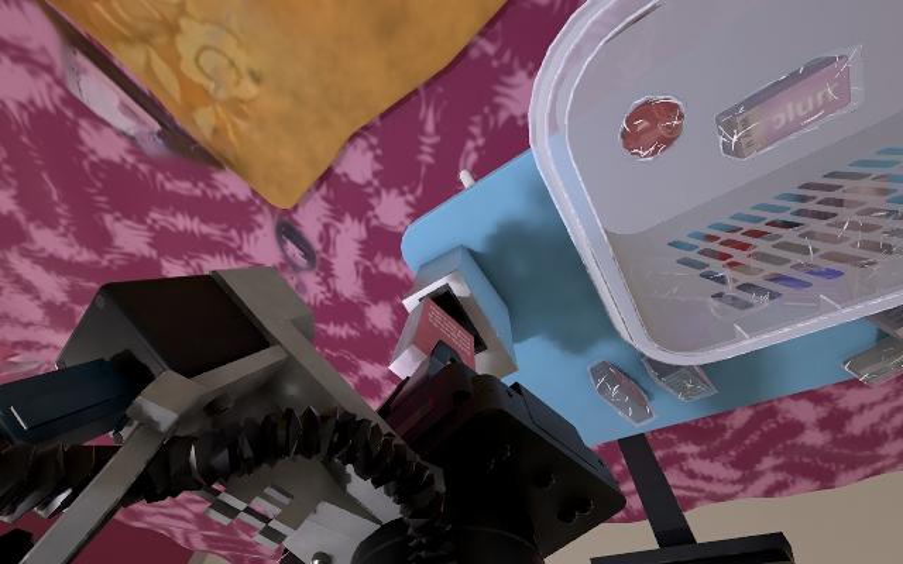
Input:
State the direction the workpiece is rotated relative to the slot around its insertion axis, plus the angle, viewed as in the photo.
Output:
counterclockwise, 15°
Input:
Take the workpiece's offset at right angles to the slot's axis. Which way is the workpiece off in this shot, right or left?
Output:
It's off to the left.
